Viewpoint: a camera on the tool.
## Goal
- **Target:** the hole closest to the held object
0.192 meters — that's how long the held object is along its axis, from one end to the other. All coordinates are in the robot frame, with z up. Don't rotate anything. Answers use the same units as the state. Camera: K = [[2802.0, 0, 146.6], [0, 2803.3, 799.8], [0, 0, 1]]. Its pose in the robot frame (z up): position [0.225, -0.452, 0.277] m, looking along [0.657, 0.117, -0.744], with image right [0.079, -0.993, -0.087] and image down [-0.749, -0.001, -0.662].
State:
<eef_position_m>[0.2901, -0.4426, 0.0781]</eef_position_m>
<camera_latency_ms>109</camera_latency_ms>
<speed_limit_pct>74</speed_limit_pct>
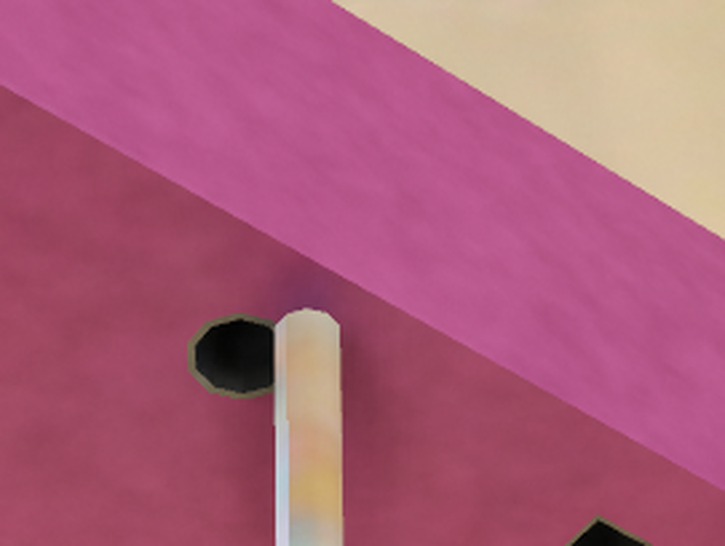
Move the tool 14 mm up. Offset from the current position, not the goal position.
[0.0000, 0.0000, 0.0140]
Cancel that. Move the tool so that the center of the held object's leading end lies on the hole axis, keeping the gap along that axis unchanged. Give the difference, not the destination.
[-0.0003, 0.0067, -0.0051]
